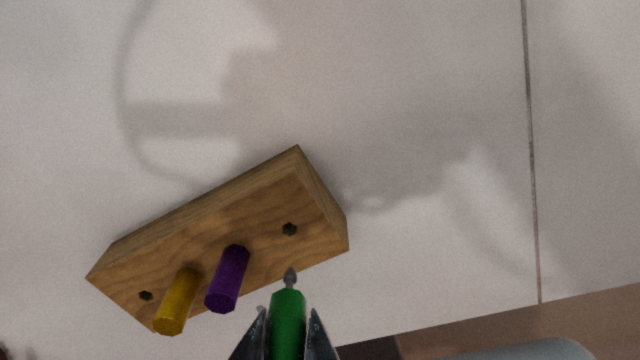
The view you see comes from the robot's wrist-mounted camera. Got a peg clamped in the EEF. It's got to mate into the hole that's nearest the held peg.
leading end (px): x=291, y=268
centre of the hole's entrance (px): x=289, y=229
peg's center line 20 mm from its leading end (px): x=287, y=311
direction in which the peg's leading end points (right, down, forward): [-0.02, -0.42, 0.91]
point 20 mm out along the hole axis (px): x=284, y=265
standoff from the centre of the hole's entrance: 21 mm
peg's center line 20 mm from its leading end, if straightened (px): x=285, y=315
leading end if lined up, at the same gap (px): x=284, y=267
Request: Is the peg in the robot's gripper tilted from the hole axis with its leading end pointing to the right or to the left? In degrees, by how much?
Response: 1° left
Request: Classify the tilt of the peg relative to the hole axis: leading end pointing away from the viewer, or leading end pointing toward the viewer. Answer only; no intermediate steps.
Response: away
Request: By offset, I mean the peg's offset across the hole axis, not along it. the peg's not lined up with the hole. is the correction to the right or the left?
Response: to the left
